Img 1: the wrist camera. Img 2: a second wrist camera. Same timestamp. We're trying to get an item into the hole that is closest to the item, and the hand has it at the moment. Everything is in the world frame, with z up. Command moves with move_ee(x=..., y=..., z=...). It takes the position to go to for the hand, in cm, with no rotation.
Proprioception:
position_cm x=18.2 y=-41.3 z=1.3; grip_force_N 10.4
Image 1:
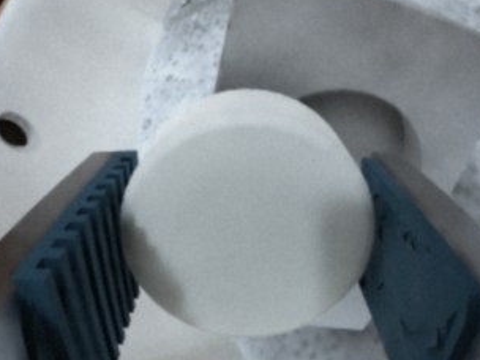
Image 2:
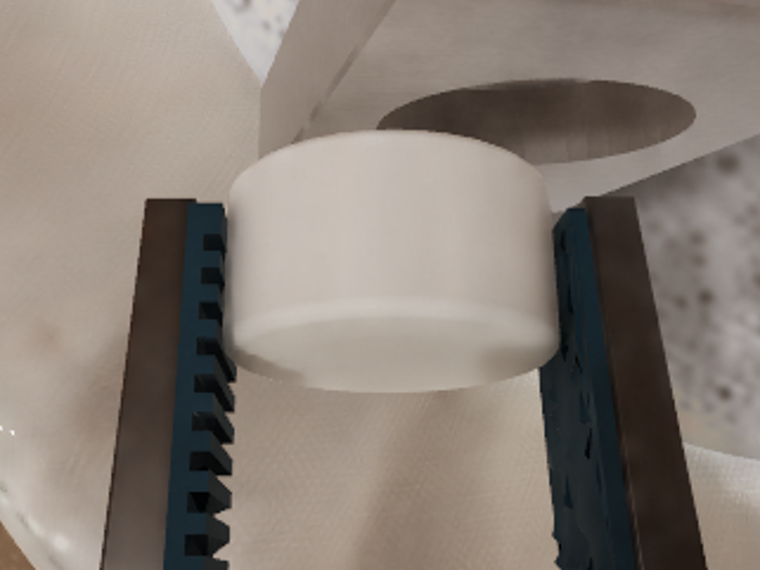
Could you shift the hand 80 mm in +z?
move_ee(x=18.2, y=-41.3, z=9.3)
